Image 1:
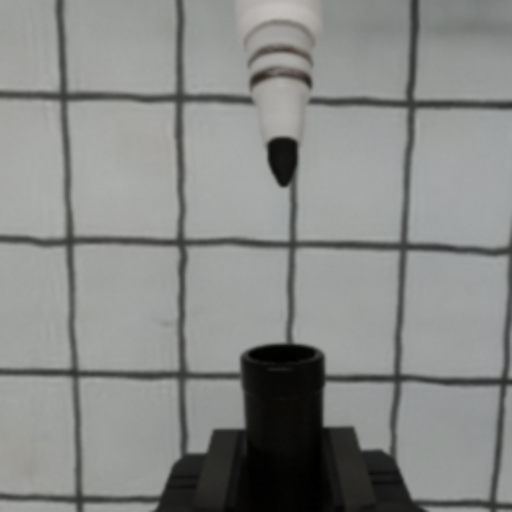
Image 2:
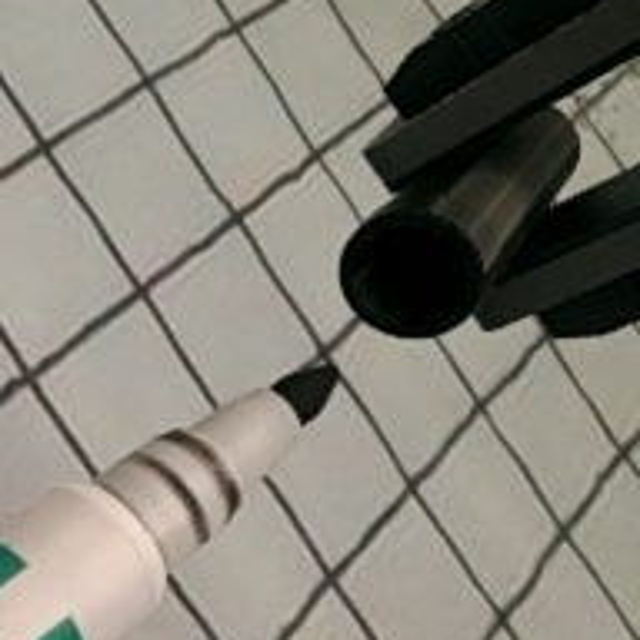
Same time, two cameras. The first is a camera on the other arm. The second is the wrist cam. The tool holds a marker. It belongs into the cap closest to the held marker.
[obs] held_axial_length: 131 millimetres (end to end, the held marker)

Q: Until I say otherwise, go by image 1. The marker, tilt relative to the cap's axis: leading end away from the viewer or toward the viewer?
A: Toward
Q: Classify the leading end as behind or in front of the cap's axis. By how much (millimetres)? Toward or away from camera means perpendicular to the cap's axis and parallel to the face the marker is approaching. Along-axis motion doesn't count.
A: In front, 5 mm
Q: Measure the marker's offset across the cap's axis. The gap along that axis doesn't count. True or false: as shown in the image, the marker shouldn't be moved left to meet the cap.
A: False
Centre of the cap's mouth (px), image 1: (282, 353)
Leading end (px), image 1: (283, 185)
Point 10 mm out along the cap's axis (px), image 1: (281, 301)
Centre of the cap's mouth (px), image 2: (407, 278)
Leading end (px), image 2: (335, 369)
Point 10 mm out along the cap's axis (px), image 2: (376, 312)
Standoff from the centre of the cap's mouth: 32 mm
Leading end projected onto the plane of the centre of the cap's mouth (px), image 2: (439, 252)
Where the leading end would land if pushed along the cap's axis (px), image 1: (287, 360)
